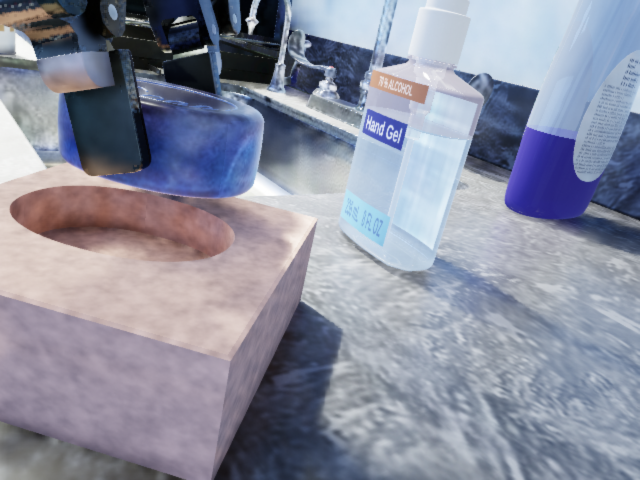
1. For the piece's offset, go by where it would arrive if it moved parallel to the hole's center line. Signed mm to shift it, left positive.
9.8 mm

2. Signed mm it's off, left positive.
-9.8 mm

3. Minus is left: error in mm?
9.8 mm

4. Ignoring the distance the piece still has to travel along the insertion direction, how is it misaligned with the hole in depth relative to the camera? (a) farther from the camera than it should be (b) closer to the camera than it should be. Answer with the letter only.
a

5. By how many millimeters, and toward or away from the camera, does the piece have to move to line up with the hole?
19.9 mm toward the camera.

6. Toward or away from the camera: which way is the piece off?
Away from the camera
